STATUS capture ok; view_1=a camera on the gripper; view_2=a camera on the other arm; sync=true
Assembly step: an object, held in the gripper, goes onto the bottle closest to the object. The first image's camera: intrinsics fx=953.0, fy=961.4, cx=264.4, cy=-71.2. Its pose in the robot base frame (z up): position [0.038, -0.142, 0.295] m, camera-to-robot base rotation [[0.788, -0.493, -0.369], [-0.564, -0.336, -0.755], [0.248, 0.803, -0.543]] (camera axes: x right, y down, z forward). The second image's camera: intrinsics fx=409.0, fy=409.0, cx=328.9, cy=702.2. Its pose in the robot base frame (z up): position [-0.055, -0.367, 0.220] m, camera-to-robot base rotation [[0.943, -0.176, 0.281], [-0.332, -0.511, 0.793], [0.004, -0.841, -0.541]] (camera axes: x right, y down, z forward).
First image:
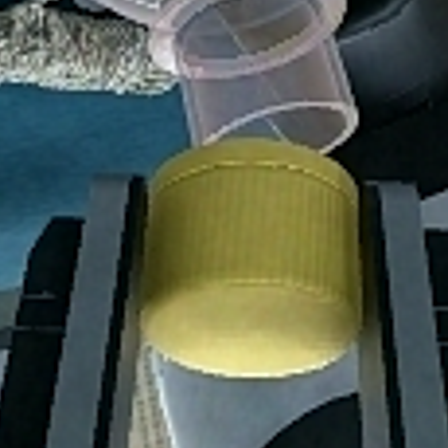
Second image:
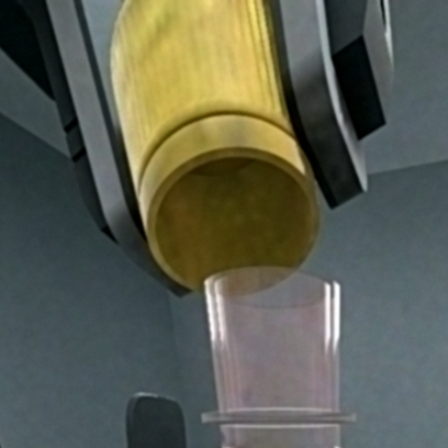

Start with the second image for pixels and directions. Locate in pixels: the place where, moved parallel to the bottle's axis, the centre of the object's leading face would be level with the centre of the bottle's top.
[240, 288]

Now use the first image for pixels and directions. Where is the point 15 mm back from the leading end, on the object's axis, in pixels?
[250, 297]

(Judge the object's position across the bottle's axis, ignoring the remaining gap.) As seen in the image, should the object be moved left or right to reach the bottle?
Right

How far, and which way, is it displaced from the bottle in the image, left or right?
5.8 mm left

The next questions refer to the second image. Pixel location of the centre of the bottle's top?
[272, 289]

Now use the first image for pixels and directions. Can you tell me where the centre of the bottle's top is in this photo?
[278, 141]

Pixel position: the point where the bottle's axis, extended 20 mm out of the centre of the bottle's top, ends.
[315, 274]

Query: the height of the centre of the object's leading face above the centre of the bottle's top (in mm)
6.7 mm

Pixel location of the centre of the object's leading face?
[253, 198]

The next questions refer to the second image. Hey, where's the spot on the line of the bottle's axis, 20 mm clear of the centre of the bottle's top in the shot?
[264, 118]

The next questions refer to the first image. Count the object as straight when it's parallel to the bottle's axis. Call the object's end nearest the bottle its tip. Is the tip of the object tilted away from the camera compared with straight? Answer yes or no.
yes

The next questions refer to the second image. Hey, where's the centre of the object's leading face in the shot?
[236, 236]

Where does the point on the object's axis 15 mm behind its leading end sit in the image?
[213, 124]

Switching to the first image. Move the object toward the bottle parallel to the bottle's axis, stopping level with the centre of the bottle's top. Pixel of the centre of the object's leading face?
[242, 155]

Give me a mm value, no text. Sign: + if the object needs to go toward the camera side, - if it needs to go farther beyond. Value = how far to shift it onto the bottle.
1.8

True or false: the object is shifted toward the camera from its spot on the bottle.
False

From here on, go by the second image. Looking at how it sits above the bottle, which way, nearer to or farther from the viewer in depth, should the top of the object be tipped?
Toward the viewer

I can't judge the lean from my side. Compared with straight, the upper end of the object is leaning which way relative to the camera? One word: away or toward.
away

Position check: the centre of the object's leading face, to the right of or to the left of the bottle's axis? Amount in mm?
Left, 6.0 mm

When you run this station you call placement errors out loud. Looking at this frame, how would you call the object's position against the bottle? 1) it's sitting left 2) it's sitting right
1
